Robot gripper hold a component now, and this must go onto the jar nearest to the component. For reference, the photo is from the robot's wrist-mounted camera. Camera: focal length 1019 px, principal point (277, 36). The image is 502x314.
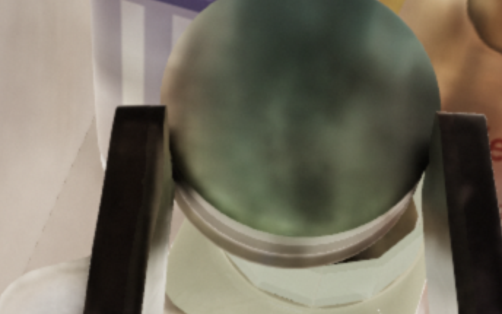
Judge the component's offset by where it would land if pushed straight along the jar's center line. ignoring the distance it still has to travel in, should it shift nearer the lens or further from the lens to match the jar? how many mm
nearer the lens, 0.8 mm
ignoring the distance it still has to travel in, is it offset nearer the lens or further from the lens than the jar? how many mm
further from the lens, 0.8 mm
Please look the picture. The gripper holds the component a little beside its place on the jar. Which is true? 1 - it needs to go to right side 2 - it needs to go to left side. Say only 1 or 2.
1
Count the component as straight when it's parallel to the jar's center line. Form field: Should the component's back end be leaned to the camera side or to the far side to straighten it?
The back end should be leaned 11.2° to the far side.
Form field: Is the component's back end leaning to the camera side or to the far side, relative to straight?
The back end leans 11.2° to the camera side.
